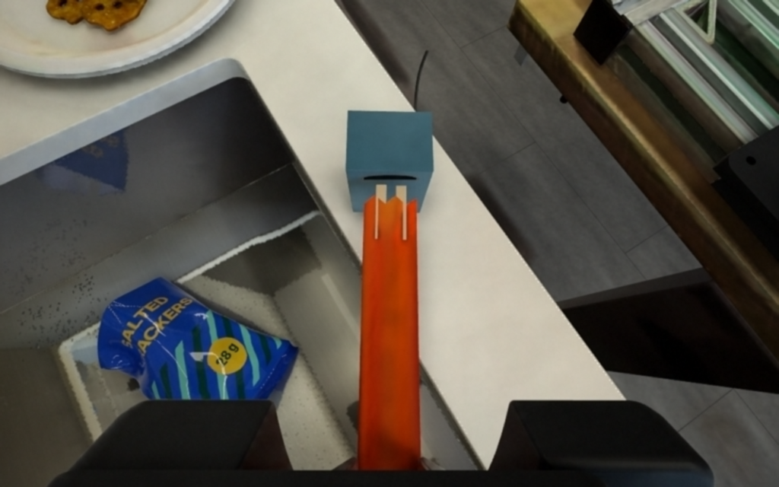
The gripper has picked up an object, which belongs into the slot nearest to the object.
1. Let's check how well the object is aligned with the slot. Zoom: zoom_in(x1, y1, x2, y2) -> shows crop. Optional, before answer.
zoom_in(270, 140, 510, 380)
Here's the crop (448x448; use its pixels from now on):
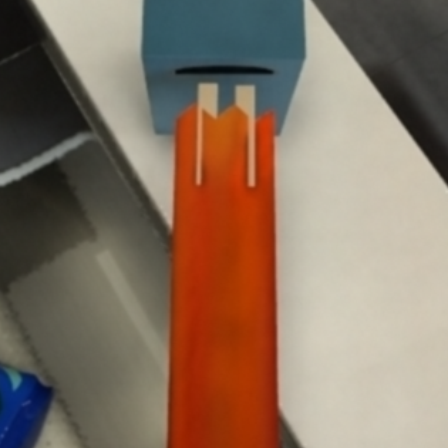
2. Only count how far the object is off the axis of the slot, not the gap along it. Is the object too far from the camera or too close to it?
Too close to the camera, by 2 mm.
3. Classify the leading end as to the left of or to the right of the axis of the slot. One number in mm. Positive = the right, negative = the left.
+1
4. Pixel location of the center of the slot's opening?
(224, 70)
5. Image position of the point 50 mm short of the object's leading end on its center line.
(224, 273)
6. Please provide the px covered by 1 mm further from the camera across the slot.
1.7
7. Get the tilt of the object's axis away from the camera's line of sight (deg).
65°
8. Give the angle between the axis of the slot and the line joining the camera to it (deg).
64°
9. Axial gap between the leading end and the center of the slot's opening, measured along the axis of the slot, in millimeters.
5 mm
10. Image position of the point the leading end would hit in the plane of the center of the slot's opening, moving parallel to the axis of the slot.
(226, 67)
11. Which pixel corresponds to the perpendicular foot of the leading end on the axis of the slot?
(224, 88)
